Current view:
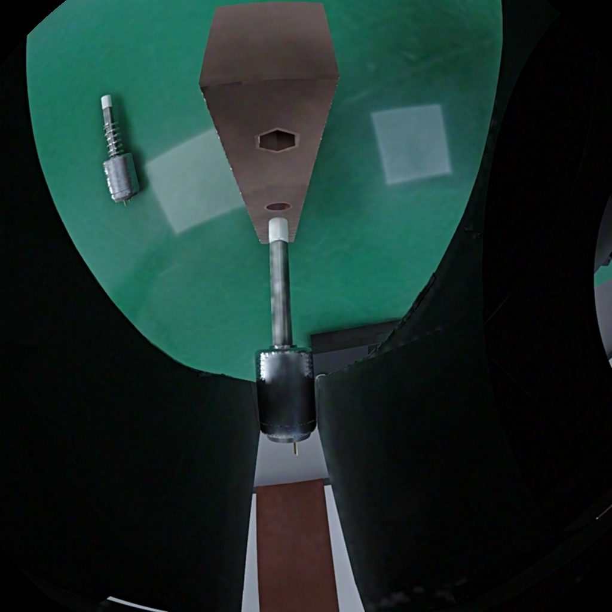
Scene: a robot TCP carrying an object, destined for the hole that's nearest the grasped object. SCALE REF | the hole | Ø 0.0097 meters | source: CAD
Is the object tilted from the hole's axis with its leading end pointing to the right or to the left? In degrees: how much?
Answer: 1° right
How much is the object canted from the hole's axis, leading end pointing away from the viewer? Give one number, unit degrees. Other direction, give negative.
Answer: 12
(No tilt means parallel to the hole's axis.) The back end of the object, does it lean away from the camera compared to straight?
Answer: No
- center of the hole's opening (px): [278, 206]
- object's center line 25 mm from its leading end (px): [280, 280]
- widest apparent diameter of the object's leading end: 18 px
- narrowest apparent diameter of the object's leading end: 8 px
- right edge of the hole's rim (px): [290, 206]
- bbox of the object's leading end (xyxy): [269, 216, 287, 224]
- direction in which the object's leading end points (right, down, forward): [-0.06, -0.99, 0.15]
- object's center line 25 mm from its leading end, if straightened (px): [281, 282]
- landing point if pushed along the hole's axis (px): [277, 207]
